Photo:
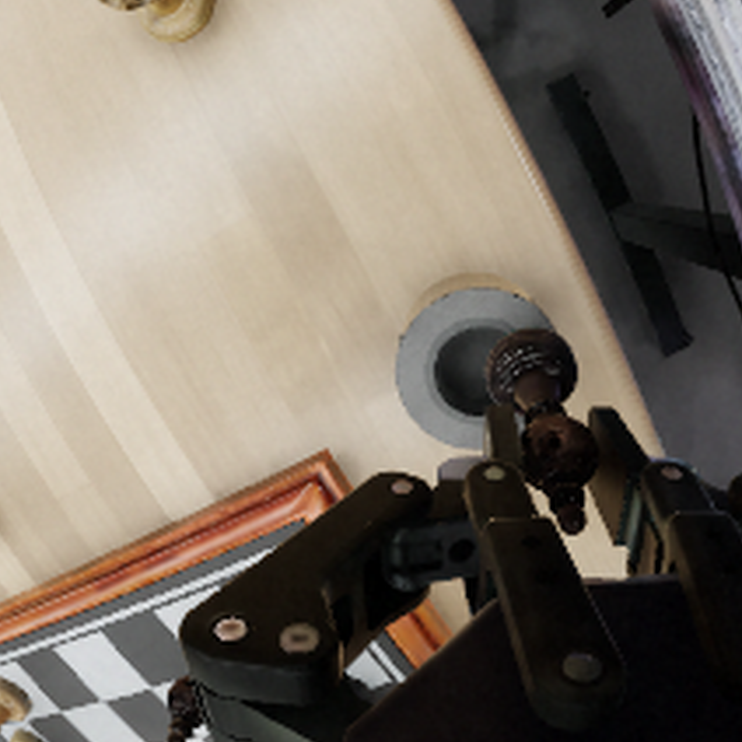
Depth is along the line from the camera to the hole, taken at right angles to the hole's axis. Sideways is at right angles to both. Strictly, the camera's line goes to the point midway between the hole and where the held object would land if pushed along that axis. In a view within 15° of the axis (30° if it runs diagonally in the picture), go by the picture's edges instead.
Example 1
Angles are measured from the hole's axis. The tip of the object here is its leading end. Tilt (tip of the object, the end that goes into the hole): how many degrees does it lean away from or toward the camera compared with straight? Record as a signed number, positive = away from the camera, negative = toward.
-16°
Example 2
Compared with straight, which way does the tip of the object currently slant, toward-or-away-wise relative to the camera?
Toward the camera
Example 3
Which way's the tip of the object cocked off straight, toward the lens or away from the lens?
Toward
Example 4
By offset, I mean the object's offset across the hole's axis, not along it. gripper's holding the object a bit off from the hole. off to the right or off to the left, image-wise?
to the right
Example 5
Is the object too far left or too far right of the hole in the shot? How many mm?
Right, 15.2 mm
